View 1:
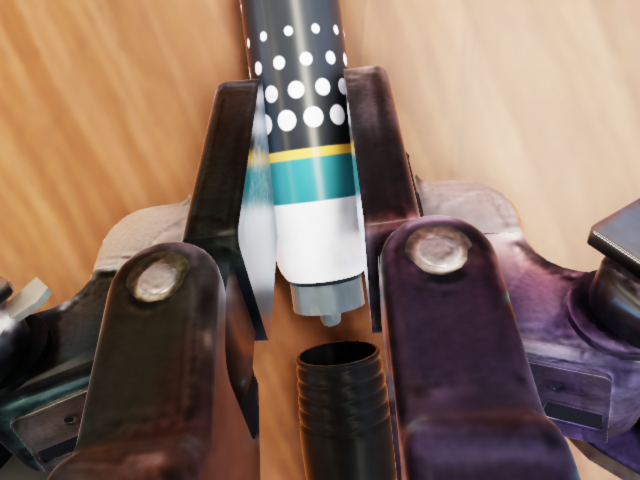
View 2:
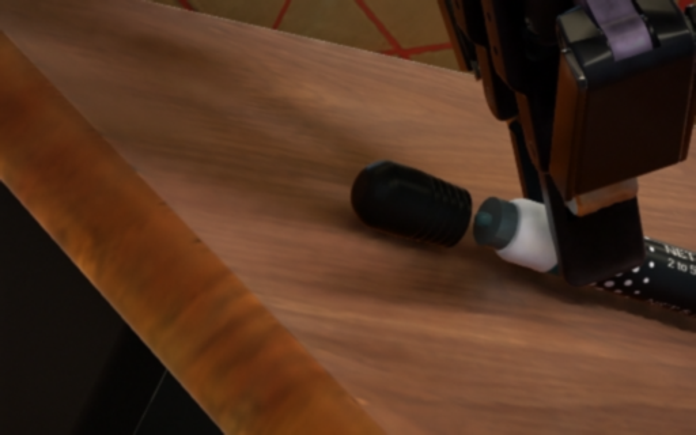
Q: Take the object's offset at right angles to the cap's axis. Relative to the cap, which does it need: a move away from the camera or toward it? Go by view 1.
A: away
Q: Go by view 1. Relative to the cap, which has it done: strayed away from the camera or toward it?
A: toward
